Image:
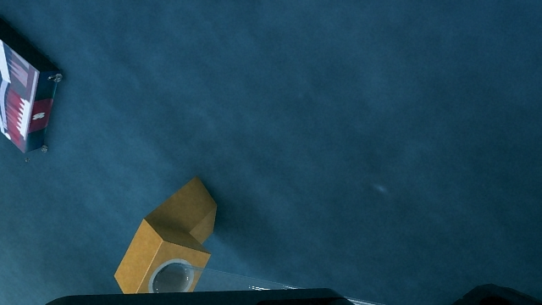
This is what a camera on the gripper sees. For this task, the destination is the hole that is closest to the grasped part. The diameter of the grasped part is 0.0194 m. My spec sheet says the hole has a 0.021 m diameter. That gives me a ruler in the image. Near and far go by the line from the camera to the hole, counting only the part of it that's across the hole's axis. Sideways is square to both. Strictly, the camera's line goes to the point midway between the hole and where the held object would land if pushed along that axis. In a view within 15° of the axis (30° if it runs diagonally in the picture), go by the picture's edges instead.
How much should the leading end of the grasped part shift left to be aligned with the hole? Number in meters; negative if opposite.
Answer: -0.0003
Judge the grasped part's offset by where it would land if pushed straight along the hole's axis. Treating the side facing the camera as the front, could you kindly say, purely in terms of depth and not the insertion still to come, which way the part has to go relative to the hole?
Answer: Toward the back
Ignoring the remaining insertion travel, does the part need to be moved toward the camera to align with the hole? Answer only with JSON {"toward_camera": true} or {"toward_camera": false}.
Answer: {"toward_camera": false}
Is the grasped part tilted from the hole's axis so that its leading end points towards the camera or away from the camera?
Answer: away
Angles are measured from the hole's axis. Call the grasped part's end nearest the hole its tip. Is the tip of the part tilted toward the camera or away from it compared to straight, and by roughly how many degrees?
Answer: Away from the camera, 7°
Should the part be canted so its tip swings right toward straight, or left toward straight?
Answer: Right
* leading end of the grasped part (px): (171, 281)
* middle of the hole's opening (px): (171, 281)
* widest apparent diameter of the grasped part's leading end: 40 px
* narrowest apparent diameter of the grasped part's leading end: 31 px
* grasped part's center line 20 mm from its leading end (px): (194, 287)
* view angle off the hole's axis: 37°
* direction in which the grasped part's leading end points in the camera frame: [-0.74, 0.08, 0.67]
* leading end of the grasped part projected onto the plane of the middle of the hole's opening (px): (167, 276)
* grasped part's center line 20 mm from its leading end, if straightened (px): (187, 301)
